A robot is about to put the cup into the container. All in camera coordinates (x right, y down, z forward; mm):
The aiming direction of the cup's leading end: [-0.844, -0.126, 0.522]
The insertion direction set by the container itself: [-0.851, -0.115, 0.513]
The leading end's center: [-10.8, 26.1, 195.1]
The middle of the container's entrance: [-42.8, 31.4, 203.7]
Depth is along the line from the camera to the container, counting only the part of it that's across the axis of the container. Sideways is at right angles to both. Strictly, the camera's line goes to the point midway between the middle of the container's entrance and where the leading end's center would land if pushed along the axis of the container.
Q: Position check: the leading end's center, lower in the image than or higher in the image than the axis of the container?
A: higher
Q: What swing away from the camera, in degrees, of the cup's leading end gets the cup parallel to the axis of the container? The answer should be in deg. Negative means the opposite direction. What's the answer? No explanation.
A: 0
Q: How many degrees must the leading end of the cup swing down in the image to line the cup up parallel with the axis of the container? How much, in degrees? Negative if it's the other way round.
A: 1
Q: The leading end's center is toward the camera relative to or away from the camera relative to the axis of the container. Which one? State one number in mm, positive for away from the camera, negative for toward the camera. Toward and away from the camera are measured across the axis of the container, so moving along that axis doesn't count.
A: 6
